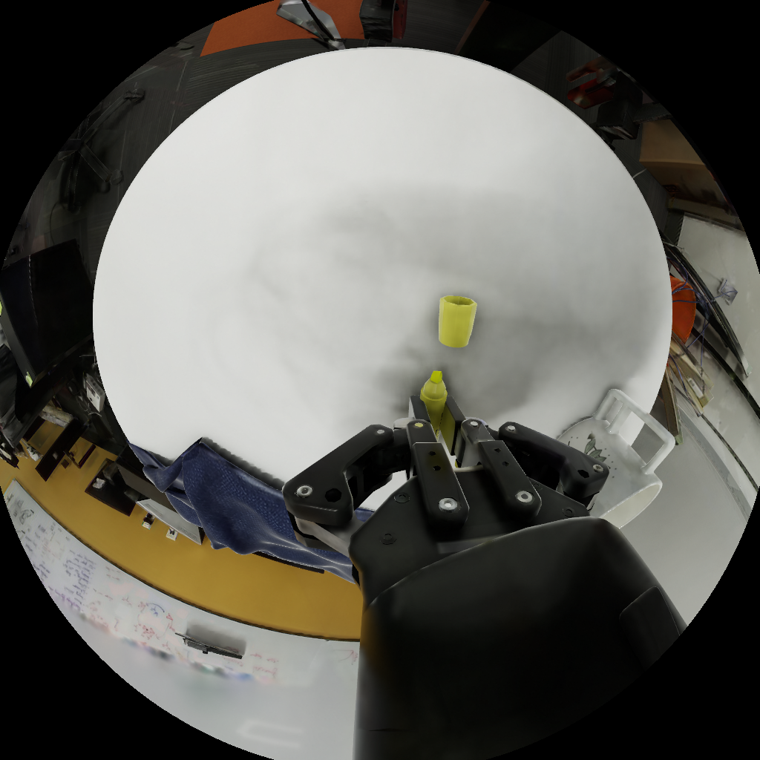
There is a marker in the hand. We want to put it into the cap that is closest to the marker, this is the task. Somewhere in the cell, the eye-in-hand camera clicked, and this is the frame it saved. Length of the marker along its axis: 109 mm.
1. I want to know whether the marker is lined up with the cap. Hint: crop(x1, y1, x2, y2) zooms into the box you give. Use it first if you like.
crop(370, 320, 480, 430)
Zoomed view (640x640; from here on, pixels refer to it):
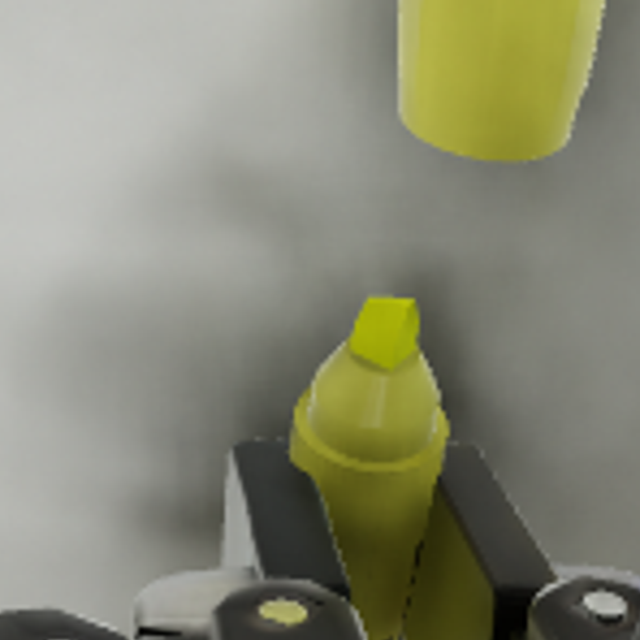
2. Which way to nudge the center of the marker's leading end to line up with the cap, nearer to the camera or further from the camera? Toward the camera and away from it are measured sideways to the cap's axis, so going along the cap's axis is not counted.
Further
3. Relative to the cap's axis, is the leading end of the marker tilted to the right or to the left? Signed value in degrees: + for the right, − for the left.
1
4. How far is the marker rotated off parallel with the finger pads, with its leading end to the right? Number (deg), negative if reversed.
0
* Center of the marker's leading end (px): (395, 294)
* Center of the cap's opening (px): (484, 123)
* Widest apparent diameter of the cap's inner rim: 155 px
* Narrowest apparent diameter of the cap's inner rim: 64 px
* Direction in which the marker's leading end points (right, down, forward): [0.00, -0.80, -0.60]
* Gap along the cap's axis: 16.3 mm
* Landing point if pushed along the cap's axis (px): (415, 141)
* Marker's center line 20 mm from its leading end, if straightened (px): (372, 459)
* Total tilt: 3°
